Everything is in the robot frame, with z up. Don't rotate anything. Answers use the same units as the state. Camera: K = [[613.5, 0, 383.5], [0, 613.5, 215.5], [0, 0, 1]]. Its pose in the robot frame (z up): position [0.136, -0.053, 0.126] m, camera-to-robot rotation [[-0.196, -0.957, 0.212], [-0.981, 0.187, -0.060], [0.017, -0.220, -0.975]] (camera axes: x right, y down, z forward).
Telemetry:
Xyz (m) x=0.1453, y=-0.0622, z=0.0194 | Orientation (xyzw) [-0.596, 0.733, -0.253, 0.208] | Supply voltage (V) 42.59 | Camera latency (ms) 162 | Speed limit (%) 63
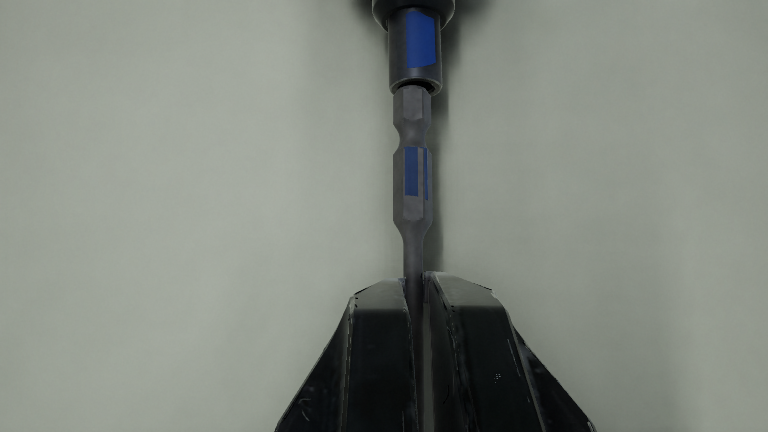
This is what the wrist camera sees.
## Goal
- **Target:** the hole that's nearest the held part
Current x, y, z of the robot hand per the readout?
x=0.1453, y=-0.0622, z=0.0194
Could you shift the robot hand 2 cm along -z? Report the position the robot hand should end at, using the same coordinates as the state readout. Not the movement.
x=0.1453, y=-0.0622, z=-0.0006
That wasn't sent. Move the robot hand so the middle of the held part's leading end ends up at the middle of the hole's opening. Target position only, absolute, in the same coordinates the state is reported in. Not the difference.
x=0.1468, y=-0.0635, z=0.0164
